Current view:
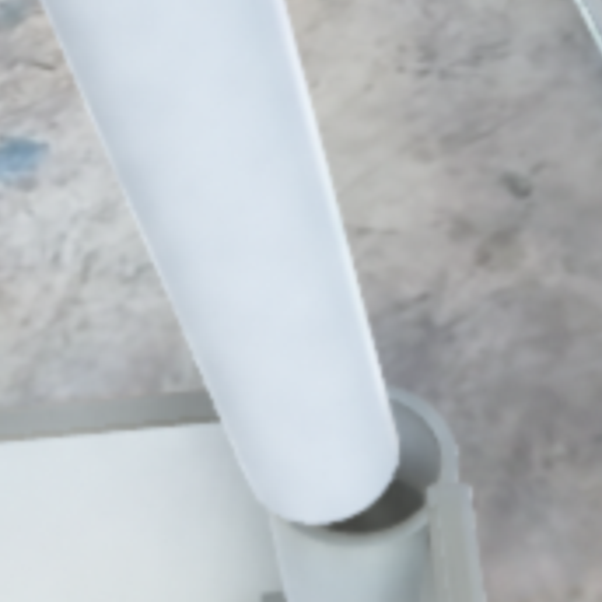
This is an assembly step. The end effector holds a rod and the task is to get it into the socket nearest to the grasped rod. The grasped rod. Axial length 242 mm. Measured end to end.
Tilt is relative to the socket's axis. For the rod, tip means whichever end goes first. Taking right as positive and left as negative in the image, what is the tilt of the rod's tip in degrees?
6°
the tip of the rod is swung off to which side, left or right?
right
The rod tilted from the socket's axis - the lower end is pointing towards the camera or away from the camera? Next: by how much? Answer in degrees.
1° away
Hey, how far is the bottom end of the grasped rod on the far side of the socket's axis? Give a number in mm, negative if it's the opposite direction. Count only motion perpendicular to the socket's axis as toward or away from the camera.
-0.2
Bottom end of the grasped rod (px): x=322, y=456
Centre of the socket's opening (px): x=359, y=461
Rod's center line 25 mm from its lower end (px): x=267, y=295
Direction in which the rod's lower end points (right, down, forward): [0.15, 0.53, 0.83]
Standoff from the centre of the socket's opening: 2.0 mm
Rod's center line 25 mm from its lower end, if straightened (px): x=298, y=287
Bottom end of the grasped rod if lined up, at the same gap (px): x=358, y=450
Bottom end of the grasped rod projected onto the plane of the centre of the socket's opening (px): x=324, y=467
